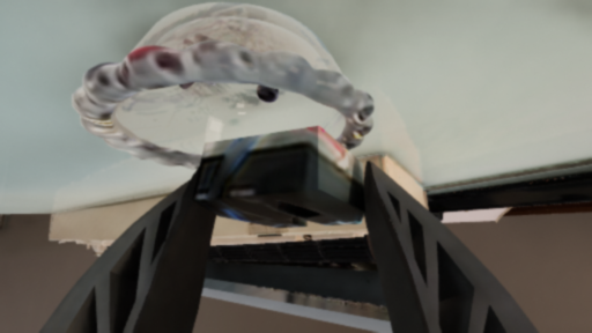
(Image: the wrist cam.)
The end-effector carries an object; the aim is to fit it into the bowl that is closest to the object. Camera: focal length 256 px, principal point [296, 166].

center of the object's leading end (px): [293, 167]
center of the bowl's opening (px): [242, 144]
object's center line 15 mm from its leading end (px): [293, 210]
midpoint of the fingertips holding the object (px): [291, 185]
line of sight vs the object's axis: 67°
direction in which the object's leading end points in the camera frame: [0.00, -0.92, 0.39]
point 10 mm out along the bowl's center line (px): [242, 172]
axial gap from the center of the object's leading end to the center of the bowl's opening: 8 mm
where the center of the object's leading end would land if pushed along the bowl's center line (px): [292, 144]
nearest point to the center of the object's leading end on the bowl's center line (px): [242, 168]
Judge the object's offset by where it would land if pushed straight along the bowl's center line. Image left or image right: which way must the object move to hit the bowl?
Image left
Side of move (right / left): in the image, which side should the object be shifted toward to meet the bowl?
Left
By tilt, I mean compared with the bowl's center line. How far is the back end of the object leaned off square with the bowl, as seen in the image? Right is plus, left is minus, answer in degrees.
-3°
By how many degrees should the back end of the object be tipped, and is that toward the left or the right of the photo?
3°, toward the right.
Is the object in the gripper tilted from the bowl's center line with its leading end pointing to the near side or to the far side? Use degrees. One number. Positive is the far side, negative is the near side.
+9
